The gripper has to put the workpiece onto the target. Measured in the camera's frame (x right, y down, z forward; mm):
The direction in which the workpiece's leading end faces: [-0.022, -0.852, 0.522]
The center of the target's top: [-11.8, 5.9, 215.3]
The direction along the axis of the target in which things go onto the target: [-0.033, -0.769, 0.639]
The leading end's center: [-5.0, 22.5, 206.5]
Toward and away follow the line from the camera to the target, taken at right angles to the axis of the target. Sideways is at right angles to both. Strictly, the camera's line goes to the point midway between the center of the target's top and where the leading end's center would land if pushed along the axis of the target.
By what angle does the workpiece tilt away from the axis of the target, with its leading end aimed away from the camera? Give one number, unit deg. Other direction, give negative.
-8
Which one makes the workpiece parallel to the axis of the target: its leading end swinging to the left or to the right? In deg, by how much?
0°
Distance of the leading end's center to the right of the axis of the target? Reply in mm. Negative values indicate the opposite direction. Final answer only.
6
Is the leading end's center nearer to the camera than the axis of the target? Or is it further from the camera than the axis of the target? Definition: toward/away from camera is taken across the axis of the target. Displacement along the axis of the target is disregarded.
further
